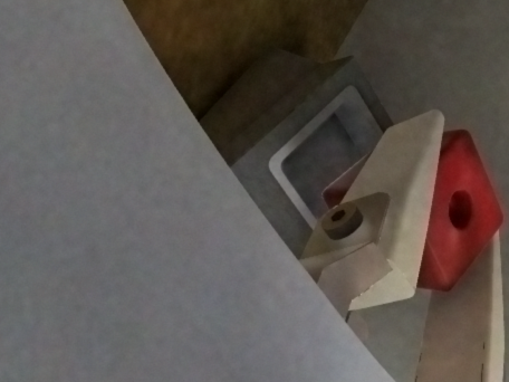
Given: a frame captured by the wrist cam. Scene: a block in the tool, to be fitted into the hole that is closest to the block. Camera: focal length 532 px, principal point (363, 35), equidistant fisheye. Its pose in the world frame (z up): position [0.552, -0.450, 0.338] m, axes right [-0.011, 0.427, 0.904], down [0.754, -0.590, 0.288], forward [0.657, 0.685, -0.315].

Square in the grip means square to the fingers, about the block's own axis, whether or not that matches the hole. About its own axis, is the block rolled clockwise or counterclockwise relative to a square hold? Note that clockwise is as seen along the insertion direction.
clockwise
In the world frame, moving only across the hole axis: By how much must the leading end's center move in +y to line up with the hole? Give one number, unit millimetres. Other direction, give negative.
7.2
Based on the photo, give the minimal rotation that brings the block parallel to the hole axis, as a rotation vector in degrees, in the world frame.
[0, 0, 0]
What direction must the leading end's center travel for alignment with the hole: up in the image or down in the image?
up
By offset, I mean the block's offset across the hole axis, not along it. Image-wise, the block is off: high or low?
Low
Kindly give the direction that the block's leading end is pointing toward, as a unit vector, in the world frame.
[0.63, 0.08, -0.77]
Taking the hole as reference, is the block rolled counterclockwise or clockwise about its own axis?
clockwise
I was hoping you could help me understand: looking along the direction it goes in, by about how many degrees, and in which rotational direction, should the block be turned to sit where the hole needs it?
7.6° counterclockwise
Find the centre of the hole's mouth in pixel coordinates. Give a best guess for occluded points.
(346, 173)
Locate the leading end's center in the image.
(376, 207)
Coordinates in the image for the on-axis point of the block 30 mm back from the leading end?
(449, 209)
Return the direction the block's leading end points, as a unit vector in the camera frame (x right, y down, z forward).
[-0.67, 0.21, 0.71]
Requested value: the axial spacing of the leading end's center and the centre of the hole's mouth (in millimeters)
12.5 mm
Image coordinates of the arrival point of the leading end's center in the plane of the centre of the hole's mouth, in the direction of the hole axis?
(350, 206)
